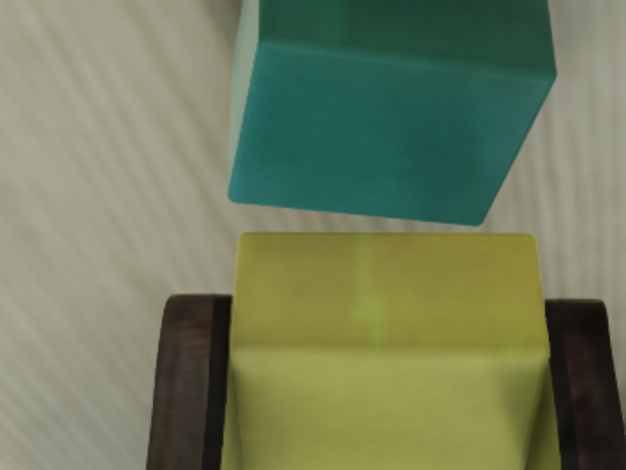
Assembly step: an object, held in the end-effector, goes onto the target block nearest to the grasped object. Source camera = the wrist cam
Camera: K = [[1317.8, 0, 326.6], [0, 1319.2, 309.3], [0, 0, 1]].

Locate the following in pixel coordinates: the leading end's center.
(383, 307)
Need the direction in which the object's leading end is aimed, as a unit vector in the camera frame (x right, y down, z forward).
[0.01, -0.79, 0.62]
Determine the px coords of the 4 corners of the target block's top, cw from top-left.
(258, 41), (562, 76), (483, 231), (224, 206)
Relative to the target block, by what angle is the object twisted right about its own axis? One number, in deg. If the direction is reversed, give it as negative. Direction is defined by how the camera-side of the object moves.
-10
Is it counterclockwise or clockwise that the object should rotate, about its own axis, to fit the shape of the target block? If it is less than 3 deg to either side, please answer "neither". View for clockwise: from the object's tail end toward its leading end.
clockwise
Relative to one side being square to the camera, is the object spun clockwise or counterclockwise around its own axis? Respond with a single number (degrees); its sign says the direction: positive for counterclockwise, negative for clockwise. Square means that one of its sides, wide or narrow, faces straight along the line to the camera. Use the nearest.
-3
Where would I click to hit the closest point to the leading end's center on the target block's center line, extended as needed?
(387, 290)
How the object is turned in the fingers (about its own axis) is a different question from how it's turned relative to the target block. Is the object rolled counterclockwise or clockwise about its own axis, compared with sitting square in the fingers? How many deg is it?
1 deg clockwise
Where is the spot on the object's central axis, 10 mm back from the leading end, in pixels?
(384, 378)
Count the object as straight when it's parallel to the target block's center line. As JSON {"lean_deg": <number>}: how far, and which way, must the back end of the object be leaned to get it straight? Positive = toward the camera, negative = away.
{"lean_deg": -8}
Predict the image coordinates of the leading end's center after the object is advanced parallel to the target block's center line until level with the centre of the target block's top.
(378, 165)
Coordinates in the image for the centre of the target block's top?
(382, 146)
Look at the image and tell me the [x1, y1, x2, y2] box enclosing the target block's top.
[224, 41, 562, 231]
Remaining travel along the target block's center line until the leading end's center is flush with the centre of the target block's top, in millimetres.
20.3 mm
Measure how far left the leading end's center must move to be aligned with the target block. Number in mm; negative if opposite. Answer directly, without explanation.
-0.5
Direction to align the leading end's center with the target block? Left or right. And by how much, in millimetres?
0.5 mm right
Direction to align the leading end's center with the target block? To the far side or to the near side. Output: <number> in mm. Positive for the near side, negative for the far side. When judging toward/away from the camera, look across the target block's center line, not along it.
4.0
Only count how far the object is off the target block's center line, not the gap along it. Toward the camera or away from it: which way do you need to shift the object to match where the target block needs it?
Toward
